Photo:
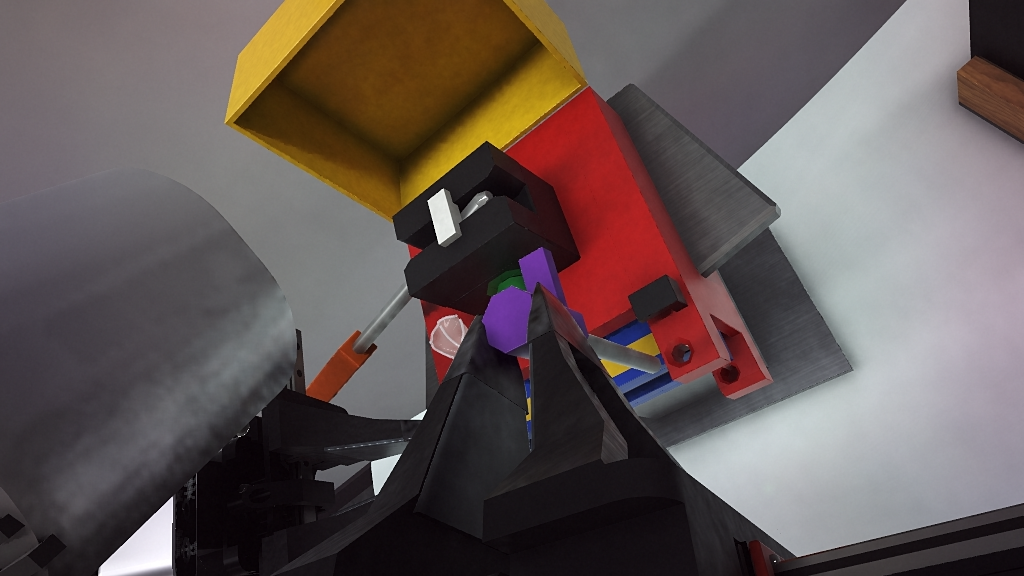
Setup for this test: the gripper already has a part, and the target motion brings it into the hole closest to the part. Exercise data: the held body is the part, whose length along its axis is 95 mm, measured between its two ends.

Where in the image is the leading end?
(658, 366)

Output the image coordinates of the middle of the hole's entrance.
(679, 352)

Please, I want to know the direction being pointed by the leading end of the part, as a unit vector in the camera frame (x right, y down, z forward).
[0.58, 0.23, 0.78]

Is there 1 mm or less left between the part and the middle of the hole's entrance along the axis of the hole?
no

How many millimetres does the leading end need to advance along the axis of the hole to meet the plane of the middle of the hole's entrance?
13 mm

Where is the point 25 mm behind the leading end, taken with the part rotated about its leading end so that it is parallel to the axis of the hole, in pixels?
(628, 356)

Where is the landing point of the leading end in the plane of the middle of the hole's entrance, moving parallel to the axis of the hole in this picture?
(672, 371)

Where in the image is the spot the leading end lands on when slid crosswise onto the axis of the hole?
(665, 346)

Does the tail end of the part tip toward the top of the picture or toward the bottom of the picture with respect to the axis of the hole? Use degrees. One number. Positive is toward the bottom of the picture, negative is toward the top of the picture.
1

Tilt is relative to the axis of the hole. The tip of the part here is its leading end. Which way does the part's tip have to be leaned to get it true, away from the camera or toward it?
Toward

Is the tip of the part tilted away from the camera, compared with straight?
Yes
